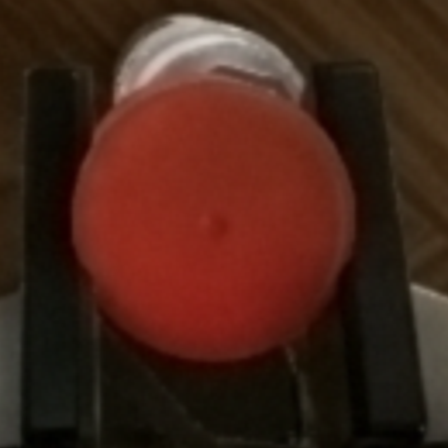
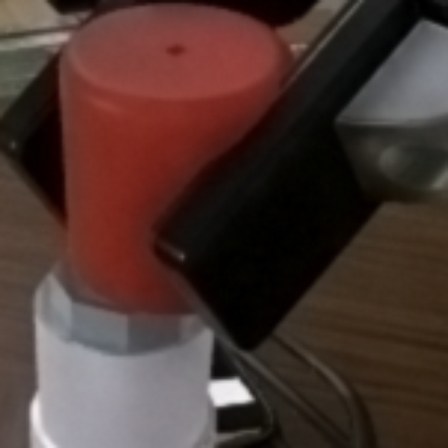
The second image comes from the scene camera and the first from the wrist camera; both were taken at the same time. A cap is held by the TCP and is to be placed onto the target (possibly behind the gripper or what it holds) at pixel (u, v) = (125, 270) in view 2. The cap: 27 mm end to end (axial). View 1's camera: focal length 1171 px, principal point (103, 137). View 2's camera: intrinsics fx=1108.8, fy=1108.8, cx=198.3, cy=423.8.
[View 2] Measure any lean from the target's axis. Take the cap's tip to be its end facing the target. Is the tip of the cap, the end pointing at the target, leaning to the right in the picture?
Yes
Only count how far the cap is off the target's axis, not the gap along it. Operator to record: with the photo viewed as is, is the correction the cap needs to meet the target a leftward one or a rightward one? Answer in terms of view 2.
Leftward
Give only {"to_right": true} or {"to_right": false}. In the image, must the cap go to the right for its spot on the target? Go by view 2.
{"to_right": false}
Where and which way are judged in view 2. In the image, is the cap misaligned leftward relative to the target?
No
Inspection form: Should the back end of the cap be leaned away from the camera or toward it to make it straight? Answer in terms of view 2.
The back end should be leaned 2° away from the camera.
